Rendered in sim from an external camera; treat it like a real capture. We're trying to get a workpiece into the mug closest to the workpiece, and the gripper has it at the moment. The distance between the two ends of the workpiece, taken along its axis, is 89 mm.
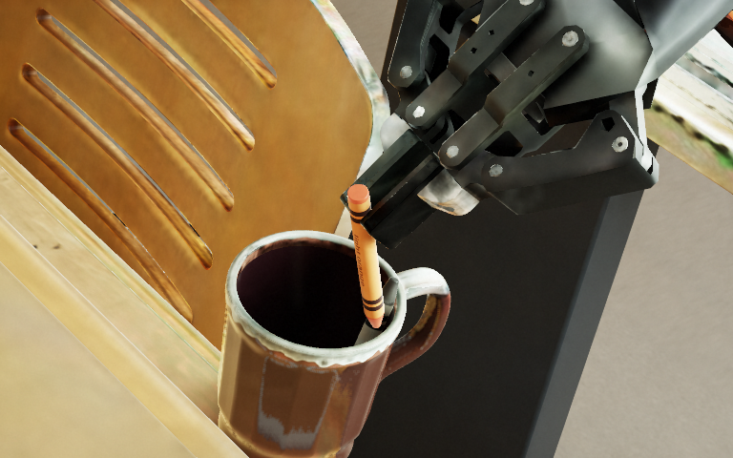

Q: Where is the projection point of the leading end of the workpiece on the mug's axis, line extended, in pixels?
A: (320, 277)

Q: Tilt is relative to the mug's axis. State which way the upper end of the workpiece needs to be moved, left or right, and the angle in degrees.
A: Right, 12 degrees

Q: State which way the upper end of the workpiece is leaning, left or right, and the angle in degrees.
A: Left, 12 degrees

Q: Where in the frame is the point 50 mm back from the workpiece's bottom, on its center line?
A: (366, 253)

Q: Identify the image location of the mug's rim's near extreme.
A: (303, 345)

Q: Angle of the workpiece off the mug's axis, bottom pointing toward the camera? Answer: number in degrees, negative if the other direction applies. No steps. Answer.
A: -15

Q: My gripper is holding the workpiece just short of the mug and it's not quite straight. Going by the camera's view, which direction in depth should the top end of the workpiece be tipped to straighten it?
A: Away from the camera

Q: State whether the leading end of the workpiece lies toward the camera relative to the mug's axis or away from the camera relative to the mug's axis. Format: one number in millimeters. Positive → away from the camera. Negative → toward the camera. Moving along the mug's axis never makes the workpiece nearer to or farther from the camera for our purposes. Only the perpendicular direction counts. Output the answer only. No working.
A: -20.2

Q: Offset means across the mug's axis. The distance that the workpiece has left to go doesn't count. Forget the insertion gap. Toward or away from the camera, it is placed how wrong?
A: Too much toward the camera

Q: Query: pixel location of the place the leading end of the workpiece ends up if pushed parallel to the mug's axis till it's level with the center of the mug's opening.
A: (373, 336)

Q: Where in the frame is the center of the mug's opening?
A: (317, 289)

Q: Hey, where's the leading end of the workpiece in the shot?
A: (376, 325)

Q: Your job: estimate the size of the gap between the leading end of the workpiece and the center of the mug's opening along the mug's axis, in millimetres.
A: 6.5 mm

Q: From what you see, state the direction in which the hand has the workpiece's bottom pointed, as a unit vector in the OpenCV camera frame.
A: [0.08, 0.58, 0.81]

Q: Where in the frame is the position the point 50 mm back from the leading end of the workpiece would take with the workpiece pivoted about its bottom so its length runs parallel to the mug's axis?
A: (399, 232)
